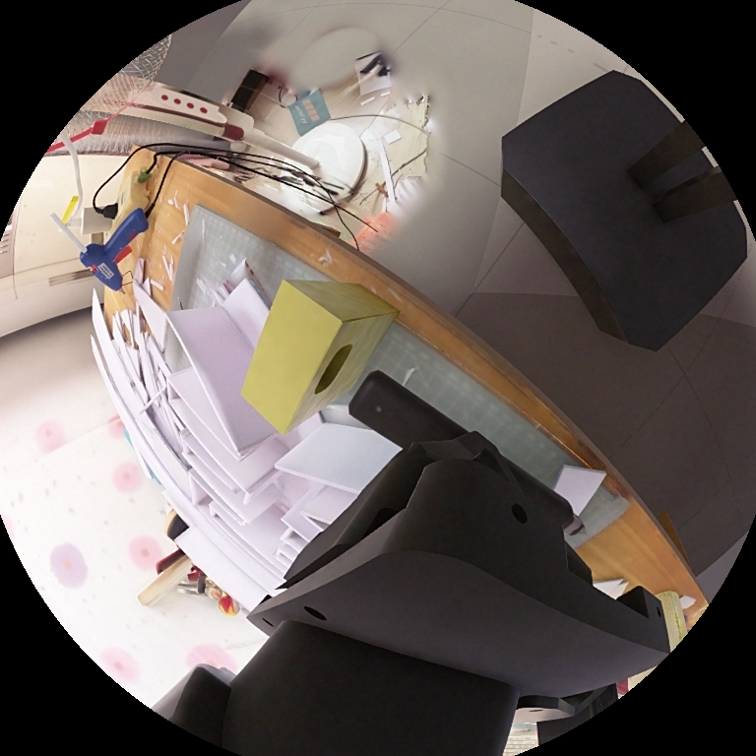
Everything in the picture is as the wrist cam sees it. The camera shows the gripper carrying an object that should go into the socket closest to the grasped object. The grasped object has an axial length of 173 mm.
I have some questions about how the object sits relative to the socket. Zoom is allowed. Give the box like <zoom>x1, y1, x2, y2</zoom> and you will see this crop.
<zoom>290, 310, 460, 480</zoom>
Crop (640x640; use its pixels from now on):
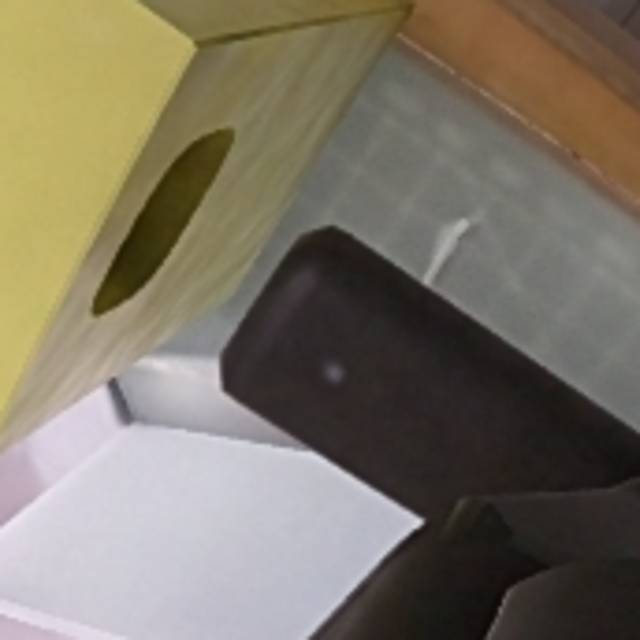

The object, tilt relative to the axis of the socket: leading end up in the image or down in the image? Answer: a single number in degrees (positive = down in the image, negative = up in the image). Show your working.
Leading end at (258, 296)
30 mm back along its center line: (469, 435)
If it were straight, that would be at (462, 453)
The difference has a component of 18.8 px up in the image
At about 8.5 px/mm, that's 18.8 / 8.5 = 2.2 mm
Its back end leans asin(2.2 / 30) = 4° that way, so its leading end points down in the image
Answer: 4

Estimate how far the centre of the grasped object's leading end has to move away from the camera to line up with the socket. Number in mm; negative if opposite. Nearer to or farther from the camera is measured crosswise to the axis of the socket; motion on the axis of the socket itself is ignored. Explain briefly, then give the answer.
Leading end at (258, 296), socket at (162, 223)
Gap along the axis ≈ 13.2 mm
Pushed straight in, it lands at (173, 229)
Its miss has a component of 12.2 px away from the camera
Scale that way ≈ 2.3 px/mm
Offset = 12.2 / 2.3 = 5.3 mm
Answer: -5.3

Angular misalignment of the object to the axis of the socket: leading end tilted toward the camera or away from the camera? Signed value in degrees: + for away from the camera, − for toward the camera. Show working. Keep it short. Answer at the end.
If it were straight, the object would be seen about 81° from end-on
It's seen about 88° from end-on
Its back end leans 88 - 81 = 7° away from the camera, so its leading end points toward the camera
Answer: -7
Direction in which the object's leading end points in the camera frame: [-0.83, -0.56, 0.00]
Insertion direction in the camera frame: [-0.79, -0.60, 0.13]
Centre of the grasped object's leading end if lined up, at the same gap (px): (251, 293)
